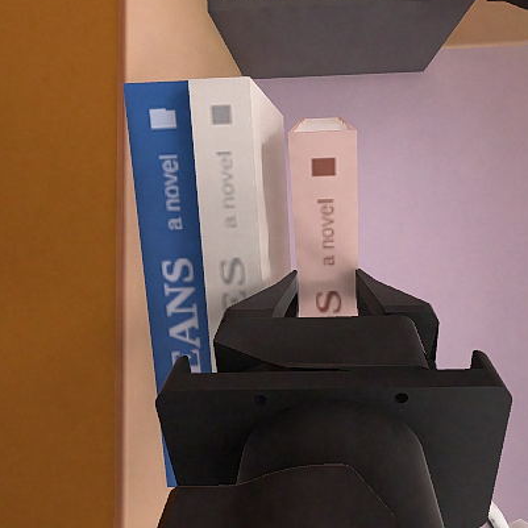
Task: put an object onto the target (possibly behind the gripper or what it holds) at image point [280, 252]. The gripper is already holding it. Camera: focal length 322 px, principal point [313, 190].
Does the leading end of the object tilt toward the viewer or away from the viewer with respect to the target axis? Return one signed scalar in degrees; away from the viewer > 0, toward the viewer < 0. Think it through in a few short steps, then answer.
If it were straight, the object would be seen about 87° from end-on
It's seen about 87° from end-on
Its back end leans 87 - 87 = 0°
So: 0

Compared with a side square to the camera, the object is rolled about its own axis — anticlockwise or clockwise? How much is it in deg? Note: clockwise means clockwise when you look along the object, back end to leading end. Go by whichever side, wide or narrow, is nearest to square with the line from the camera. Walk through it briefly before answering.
Across its leading end, its midline runs from [297, 122] to [311, 372]
Square to the camera, that would run from [302, 133] to [309, 416]
So it's rolled about 28° anticlockwise
So: 28° anticlockwise

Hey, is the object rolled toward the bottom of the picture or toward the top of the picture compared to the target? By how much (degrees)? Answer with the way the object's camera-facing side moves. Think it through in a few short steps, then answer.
Across its leading end, its midline runs from [297, 122] to [311, 372]
Matched to the target, that would run from [299, 123] to [311, 388]
So it's rolled about 9° toward the bottom of the picture
So: 9° down

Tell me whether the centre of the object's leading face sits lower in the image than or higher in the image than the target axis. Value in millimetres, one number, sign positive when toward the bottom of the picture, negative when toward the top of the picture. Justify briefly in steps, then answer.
Leading end at [305, 262], target at [280, 252]
Gap along the axis ≈ 18.8 mm
Pushed straight on, it lands at [283, 262]
Its miss has a component of 10.6 px toward the bottom of the picture
Scale that way ≈ 1.23 px/mm
Offset = 10.6 / 1.23 = 8.6 mm
So: 8.6
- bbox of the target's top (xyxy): [249, 75, 294, 490]
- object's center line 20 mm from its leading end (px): [328, 261]
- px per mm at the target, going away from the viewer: 0.2
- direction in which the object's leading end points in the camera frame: [-1.00, 0.04, 0.03]
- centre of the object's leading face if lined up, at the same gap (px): [303, 251]
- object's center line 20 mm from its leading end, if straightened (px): [328, 261]
